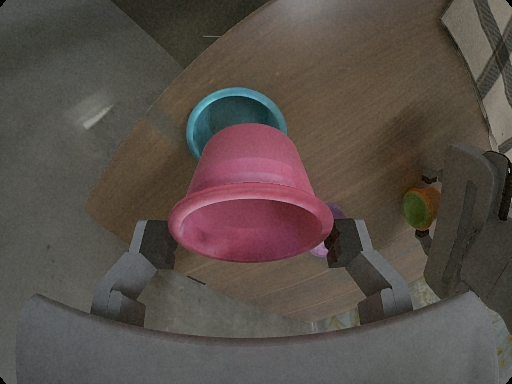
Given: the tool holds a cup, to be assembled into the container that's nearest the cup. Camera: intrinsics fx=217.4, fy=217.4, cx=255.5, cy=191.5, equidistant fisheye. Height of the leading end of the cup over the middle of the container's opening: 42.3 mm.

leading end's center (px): (250, 160)
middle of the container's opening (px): (236, 138)
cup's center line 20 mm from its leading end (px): (250, 189)
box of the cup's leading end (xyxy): [202, 121, 297, 189]
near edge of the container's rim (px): (237, 95)
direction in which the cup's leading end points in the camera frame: [-0.02, -0.81, 0.59]
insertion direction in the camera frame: [-0.04, -0.65, 0.76]
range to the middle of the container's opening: 16.0 cm
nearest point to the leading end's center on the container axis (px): (233, 171)
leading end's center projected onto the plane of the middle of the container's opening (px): (249, 129)
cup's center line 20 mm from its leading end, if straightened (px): (250, 183)
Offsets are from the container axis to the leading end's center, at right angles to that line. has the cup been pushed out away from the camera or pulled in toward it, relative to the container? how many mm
pulled in toward the camera, 7.5 mm
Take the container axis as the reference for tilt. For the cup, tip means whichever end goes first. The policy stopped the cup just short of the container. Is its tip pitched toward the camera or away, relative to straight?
Its tip is pitched toward the camera.
